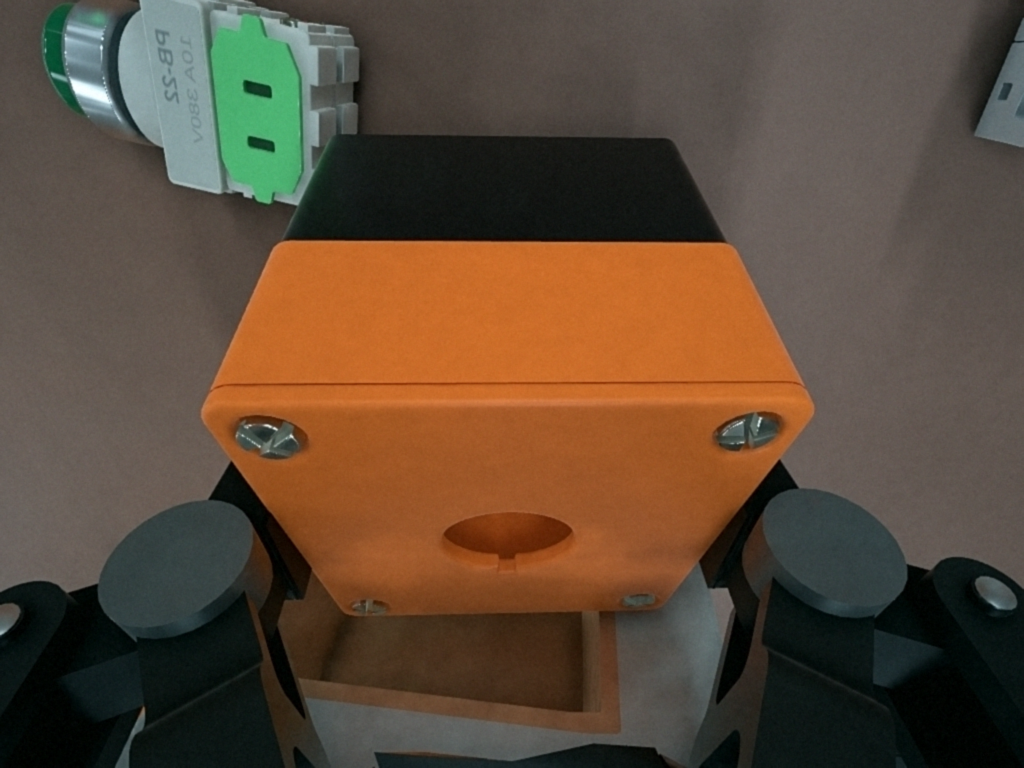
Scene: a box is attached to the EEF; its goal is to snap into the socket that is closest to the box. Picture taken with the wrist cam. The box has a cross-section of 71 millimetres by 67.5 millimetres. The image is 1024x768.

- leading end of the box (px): [502, 482]
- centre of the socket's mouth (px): [453, 552]
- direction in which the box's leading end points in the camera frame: [-0.03, 0.64, 0.77]
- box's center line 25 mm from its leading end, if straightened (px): [503, 405]
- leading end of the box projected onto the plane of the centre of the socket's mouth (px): [502, 509]

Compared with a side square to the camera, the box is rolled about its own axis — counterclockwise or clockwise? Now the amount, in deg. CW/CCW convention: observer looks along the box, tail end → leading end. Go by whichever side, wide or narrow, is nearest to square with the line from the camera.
2° counterclockwise

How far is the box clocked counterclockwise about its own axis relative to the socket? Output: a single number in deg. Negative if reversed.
9

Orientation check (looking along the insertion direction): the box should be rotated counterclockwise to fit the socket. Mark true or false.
False

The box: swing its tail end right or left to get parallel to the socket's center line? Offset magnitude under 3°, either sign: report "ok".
ok

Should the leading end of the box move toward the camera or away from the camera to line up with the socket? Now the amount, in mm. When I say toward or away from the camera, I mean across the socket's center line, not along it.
14 mm toward

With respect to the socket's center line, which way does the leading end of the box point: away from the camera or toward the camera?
away

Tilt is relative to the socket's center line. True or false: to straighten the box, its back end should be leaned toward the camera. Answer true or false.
false
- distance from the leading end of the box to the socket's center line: 19 mm
